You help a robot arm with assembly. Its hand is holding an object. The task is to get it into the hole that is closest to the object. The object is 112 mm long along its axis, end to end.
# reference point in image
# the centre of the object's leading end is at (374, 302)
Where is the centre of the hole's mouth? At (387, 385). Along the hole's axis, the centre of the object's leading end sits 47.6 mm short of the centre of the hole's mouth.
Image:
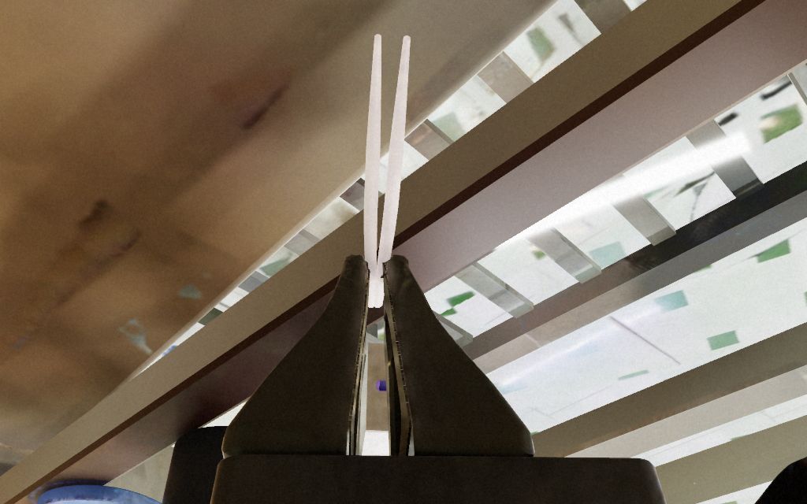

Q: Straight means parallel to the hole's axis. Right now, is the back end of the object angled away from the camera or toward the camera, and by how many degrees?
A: Toward the camera, 18 degrees
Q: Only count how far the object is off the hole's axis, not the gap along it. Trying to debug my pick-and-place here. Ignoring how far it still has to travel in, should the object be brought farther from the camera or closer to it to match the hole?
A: Farther
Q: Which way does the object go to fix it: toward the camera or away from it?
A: Away from the camera, 1 mm.
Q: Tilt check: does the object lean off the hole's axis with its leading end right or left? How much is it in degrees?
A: Right, 1°
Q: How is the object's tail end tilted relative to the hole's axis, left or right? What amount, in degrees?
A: Left, 1°
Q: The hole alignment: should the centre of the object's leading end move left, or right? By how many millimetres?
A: Right, 8 mm
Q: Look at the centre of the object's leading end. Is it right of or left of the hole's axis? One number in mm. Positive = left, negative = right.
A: 8
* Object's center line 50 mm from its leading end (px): (379, 227)
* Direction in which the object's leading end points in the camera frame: [-0.06, 0.41, 0.91]
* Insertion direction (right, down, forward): [-0.11, 0.67, 0.74]
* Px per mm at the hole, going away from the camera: 2.5
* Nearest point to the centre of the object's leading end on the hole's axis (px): (402, 303)
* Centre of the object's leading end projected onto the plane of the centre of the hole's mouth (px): (363, 385)
